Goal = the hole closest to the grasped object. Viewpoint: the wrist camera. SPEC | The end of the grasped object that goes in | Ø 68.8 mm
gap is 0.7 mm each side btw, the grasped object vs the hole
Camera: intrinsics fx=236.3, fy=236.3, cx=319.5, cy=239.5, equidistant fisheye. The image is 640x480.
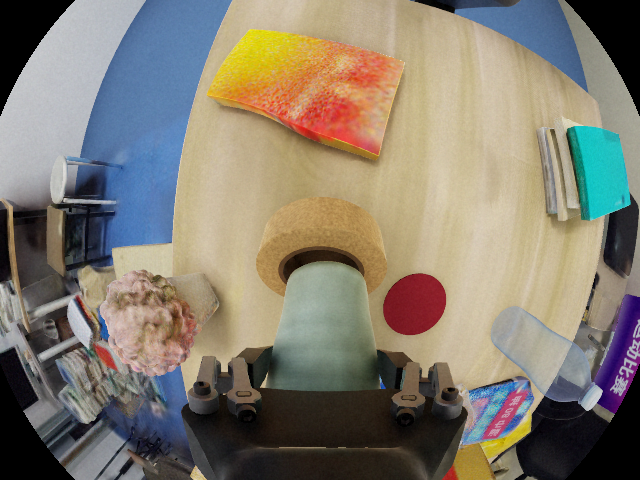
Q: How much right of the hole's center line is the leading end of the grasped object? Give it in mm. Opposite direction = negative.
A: 5.0
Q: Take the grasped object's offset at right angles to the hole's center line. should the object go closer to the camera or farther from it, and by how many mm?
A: farther from the camera, 7.1 mm
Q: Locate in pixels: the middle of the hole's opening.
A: (321, 275)
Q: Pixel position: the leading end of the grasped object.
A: (326, 282)
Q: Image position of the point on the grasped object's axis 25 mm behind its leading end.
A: (325, 308)
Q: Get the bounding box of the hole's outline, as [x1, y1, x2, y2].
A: [283, 250, 359, 294]
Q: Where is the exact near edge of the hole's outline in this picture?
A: (321, 249)
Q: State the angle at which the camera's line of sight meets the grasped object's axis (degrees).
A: 57
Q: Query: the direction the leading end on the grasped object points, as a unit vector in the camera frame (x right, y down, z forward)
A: [0.04, -0.73, 0.69]
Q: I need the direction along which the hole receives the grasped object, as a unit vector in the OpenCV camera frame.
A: [0.04, -0.72, 0.69]
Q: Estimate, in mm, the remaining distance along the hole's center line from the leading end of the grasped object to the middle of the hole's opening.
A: 12.5 mm
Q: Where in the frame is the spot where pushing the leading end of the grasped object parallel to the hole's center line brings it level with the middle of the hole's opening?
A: (326, 270)
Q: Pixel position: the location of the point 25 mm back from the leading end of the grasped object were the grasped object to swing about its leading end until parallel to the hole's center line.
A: (325, 307)
